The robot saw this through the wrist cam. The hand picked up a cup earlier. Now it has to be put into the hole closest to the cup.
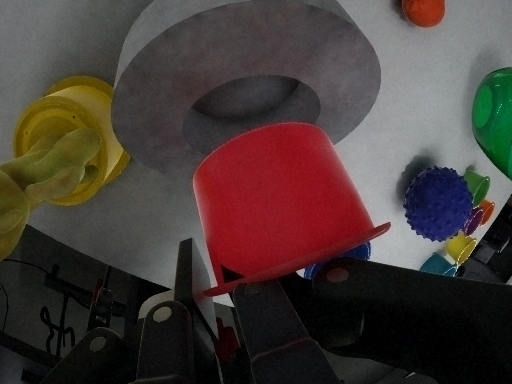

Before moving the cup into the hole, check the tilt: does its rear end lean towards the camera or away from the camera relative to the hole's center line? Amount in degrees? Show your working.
If it were straight, the cup would be seen about 65° from end-on
It's seen about 65° from end-on
Its rear end leans 65 - 65 = 0°
Answer: 0°
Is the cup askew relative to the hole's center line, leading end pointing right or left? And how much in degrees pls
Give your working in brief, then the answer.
Leading end at (261, 162)
30 mm back along its center line: (287, 233)
If it were straight, that would be at (278, 235)
The difference has a component of 10.0 px right
At about 2.73 px/mm, that's 10.0 / 2.73 = 3.7 mm
Its rear end leans asin(3.7 / 30) = 7° that way, so its leading end points left
Answer: Left, 7°
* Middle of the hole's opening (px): (253, 125)
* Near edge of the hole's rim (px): (241, 77)
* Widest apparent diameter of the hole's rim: 141 px
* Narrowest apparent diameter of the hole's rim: 80 px
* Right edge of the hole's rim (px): (320, 111)
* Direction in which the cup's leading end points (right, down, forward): [-0.31, -0.89, 0.32]
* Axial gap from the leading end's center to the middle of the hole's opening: 18.1 mm
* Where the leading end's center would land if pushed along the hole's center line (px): (252, 126)
